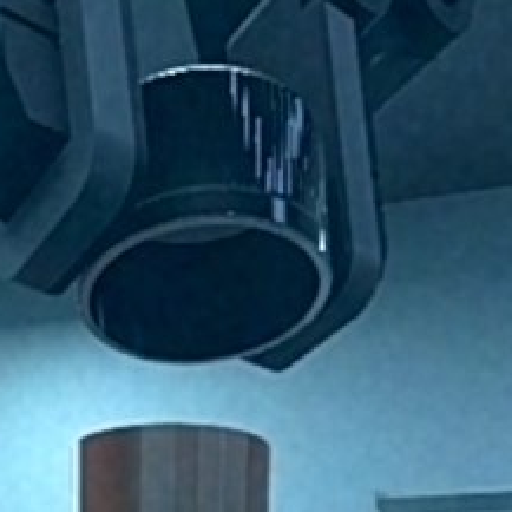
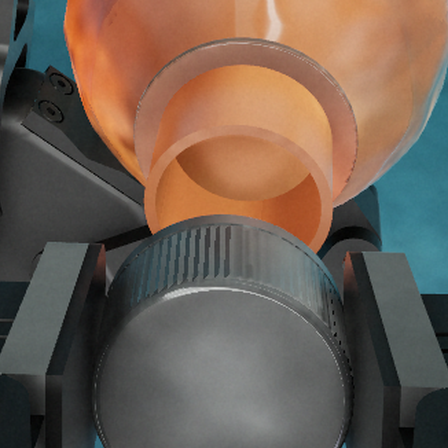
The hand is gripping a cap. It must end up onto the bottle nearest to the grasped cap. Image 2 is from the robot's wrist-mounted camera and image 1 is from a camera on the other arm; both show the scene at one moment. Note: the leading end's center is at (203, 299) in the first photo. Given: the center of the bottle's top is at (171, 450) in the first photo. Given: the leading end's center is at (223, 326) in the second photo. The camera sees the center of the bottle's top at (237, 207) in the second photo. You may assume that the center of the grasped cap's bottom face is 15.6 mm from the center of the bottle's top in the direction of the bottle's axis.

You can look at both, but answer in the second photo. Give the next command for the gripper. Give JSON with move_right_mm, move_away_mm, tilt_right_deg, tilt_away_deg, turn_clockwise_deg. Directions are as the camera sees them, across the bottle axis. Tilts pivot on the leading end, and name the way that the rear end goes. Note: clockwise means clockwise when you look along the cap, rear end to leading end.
{"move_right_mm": 0.3, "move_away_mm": -7.0, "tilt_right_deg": -2, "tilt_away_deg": 11, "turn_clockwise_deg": 0}

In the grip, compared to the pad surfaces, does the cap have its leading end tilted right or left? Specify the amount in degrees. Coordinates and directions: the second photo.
0.0°
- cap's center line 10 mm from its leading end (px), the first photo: (198, 217)
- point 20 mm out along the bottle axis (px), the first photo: (173, 281)
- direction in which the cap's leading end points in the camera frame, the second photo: [0.02, -0.21, 0.98]
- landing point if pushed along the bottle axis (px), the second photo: (231, 250)
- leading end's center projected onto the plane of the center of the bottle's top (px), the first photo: (201, 437)

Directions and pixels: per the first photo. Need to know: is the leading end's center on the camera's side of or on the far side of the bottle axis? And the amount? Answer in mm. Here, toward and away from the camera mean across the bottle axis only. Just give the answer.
5.9 mm to the camera's side

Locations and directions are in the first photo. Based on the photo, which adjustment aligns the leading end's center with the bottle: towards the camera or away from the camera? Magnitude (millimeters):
5.9 mm away

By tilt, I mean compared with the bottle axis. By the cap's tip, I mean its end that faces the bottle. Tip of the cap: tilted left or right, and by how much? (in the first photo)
Right by 4.0°

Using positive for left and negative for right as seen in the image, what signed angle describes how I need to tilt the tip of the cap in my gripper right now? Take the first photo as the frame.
4.0°
